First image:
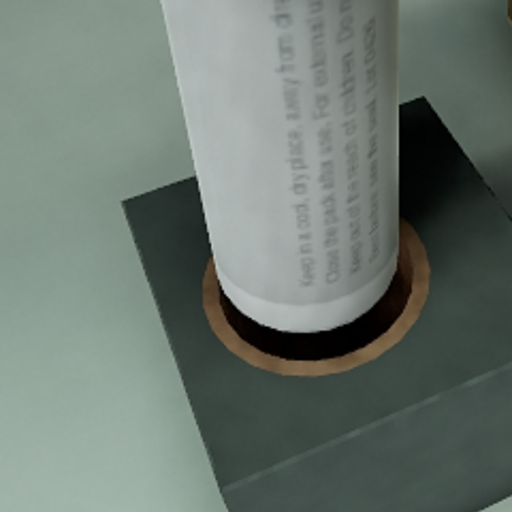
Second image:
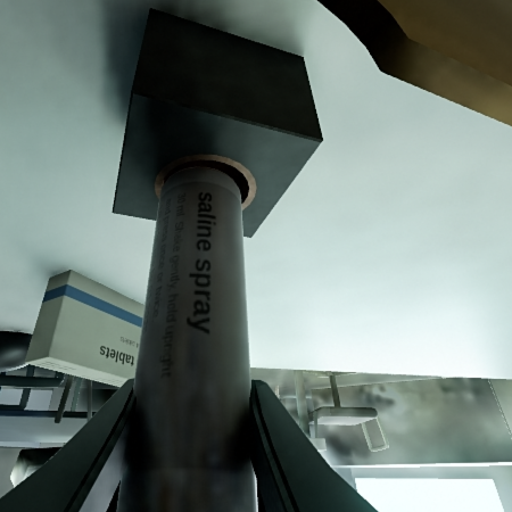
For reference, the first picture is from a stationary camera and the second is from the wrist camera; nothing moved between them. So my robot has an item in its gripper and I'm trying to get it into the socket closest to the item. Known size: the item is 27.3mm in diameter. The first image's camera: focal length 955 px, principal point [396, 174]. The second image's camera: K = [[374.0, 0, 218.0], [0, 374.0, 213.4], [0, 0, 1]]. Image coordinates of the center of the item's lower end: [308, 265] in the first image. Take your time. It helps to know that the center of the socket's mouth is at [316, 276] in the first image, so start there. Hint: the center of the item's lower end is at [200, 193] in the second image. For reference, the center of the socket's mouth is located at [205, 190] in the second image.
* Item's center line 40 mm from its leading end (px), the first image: [288, 58]
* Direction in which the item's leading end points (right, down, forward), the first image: [0.00, 0.71, 0.71]
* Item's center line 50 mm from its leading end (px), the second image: [195, 335]
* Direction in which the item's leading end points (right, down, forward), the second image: [0.00, -0.77, 0.64]
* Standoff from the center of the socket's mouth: 1 mm
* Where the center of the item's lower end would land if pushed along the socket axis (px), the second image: [200, 190]
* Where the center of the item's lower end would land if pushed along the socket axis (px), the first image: [309, 270]
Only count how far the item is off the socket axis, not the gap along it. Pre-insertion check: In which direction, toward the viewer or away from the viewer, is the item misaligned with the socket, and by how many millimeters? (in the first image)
Away from the viewer, 1 mm
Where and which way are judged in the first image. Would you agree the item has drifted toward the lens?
No
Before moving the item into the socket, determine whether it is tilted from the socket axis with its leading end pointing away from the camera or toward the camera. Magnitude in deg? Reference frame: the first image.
Toward, 1.9°
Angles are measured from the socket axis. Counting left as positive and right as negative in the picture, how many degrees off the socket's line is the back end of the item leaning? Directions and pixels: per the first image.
-3.3°
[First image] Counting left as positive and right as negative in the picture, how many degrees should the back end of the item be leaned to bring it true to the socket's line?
3.3°
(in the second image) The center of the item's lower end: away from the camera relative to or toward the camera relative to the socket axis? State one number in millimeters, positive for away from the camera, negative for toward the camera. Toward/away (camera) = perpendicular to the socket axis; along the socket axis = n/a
0
